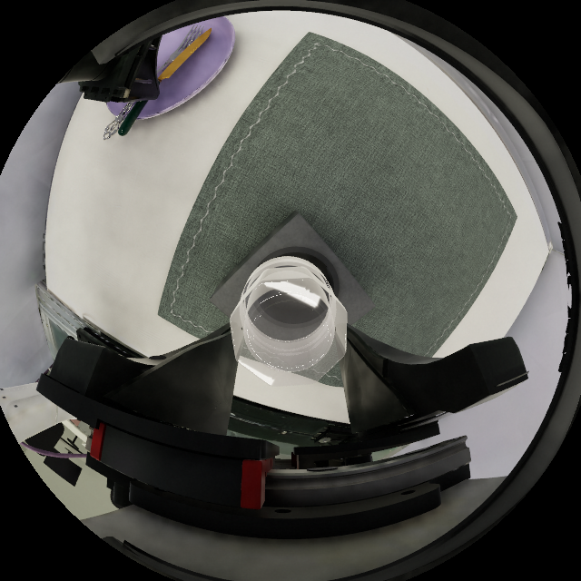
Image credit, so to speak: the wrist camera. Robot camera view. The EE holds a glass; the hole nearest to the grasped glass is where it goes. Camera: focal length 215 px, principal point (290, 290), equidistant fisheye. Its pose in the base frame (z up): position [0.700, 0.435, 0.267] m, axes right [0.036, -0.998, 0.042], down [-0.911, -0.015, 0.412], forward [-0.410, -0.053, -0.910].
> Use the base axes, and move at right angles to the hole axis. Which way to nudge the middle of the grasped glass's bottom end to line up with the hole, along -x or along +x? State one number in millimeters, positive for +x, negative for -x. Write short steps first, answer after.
Move right ≈ 8.9 mm, along [0.13, -0.99, 0.00]
Move to the far side ≈ 4.1 mm, along [-0.99, -0.13, 0.00]
x: 8.9 × 0.13 + 4.1 × -0.99 = -2.9 mm
Final answer: -2.9

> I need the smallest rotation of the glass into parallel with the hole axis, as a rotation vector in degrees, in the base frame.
[1, -15, 0]

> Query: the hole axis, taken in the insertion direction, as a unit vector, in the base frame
[0.00, 0.00, -1.00]

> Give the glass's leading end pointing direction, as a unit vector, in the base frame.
[-0.25, -0.02, -0.97]

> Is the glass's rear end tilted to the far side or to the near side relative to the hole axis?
Near side
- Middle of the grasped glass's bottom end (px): (287, 301)
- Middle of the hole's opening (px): (295, 290)
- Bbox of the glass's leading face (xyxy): [243, 256, 331, 342]
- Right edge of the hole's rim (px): (334, 286)
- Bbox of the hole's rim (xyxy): [255, 252, 333, 323]
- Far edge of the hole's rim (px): (298, 323)
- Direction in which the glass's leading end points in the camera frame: [-0.03, -0.17, 0.99]

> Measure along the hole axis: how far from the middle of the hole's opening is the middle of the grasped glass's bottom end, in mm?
Hard to tell at this size: about 20 to 43 mm. A closer look would help.
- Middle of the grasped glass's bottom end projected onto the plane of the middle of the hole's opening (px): (286, 288)
